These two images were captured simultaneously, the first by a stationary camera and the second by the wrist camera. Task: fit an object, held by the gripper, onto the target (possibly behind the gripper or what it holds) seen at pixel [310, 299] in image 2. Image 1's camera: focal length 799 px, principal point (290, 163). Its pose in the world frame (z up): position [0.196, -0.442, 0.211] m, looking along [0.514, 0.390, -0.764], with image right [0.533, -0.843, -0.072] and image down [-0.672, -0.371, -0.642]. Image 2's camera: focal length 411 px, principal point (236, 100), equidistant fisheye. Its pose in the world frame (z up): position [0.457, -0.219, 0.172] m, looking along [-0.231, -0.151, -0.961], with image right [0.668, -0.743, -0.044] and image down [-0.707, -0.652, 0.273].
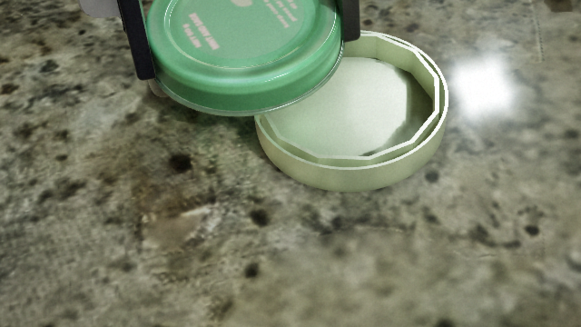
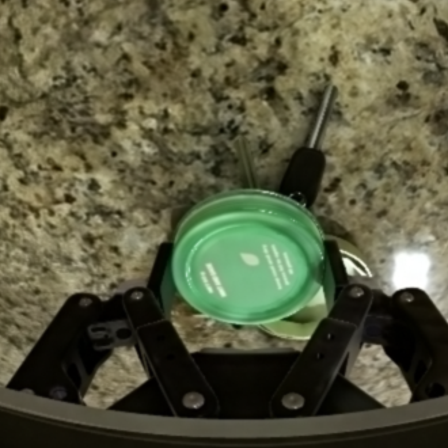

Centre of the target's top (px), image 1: (349, 91)
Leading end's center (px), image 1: (246, 44)
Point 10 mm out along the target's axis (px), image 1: (349, 70)
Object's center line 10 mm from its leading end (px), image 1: (243, 23)
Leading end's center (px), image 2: (248, 254)
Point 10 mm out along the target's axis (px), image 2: (312, 313)
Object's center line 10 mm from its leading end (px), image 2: (248, 268)
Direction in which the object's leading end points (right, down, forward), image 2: [0.03, -0.29, 0.96]
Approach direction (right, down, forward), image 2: [0.04, -0.27, 0.96]
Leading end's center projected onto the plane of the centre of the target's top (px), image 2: (248, 252)
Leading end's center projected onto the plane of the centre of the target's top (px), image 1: (246, 47)

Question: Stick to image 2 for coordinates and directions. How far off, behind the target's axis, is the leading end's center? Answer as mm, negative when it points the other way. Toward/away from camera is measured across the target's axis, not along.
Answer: -34.6

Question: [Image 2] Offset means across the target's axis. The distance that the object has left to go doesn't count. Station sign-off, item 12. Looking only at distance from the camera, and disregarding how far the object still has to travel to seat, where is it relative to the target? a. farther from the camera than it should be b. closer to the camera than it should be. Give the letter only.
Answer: b

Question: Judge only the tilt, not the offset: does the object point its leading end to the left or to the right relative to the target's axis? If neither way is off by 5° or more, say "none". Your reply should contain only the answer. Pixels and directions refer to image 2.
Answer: none

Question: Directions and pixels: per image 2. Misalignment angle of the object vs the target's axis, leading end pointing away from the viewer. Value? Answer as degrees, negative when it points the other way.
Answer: -1

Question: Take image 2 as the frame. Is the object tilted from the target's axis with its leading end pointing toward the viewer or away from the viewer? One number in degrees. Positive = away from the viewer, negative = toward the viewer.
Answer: -1
